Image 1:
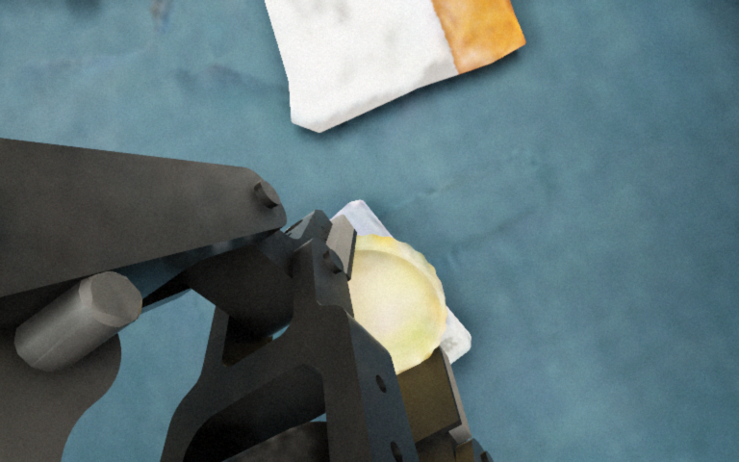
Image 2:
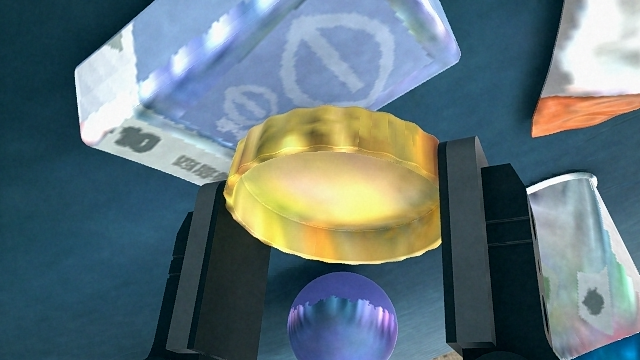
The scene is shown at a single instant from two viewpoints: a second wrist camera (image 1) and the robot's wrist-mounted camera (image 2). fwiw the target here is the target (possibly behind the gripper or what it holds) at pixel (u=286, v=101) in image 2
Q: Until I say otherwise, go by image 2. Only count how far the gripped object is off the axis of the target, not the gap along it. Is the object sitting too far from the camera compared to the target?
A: Yes
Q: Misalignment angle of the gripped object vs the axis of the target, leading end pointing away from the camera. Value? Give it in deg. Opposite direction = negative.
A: 8.0
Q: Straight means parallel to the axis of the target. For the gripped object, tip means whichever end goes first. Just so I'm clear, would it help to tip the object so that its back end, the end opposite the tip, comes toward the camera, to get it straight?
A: No
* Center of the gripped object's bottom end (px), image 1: (370, 299)
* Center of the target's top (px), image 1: (361, 314)
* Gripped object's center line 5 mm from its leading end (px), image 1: (369, 308)
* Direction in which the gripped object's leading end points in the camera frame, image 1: [0.08, -0.36, 0.93]
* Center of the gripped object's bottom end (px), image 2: (343, 176)
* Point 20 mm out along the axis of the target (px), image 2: (314, 176)
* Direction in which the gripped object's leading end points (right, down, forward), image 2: [0.11, -0.84, 0.54]
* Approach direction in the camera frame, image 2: [-0.31, -0.83, 0.47]
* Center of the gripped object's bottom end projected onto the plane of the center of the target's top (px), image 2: (317, 110)
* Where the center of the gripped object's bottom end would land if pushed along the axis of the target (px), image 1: (375, 294)
